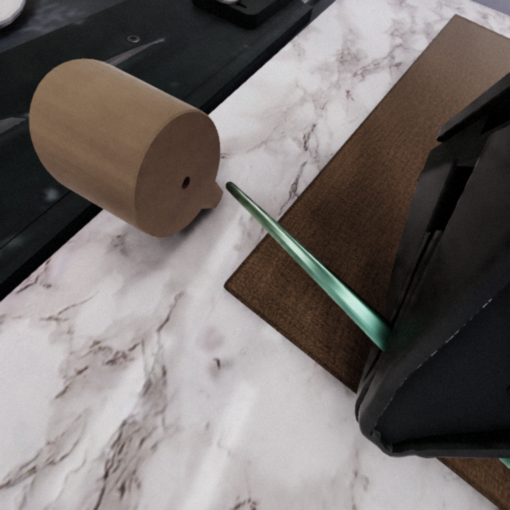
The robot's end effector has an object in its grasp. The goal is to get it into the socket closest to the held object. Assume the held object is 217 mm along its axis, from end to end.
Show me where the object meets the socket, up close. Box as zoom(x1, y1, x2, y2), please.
zoom(150, 90, 290, 230)
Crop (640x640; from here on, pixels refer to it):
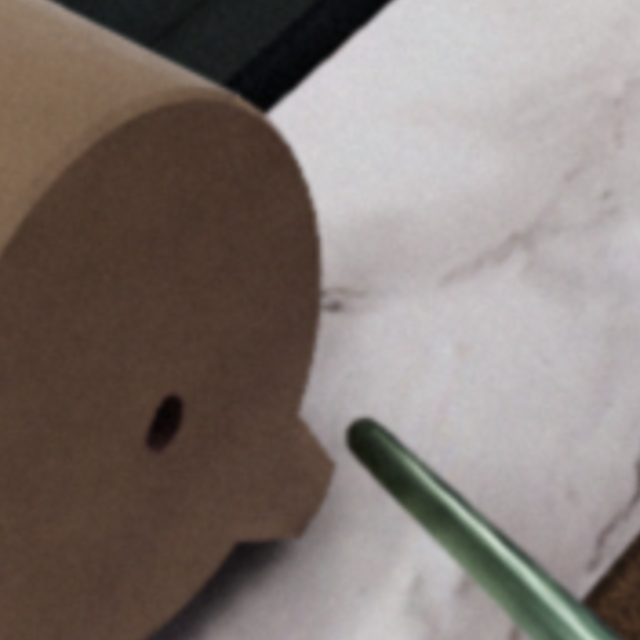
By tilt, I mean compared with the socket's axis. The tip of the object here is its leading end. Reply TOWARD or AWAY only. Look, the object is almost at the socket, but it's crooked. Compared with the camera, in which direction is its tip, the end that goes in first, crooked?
AWAY
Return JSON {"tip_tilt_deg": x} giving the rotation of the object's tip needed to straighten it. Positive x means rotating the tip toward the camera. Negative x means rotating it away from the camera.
{"tip_tilt_deg": 6}
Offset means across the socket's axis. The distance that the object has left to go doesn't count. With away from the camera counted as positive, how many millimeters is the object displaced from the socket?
-3 mm
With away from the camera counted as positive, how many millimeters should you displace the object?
3 mm
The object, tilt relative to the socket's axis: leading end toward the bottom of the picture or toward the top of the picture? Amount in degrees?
14° up
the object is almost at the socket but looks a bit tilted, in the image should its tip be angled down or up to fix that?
its tip should be angled down.
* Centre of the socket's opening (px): (165, 424)
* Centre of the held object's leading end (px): (351, 425)
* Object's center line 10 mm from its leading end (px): (446, 515)
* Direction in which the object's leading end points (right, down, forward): [-0.70, -0.70, 0.13]
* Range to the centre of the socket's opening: 8.2 cm
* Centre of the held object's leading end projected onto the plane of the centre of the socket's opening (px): (180, 333)
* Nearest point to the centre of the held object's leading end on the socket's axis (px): (326, 512)
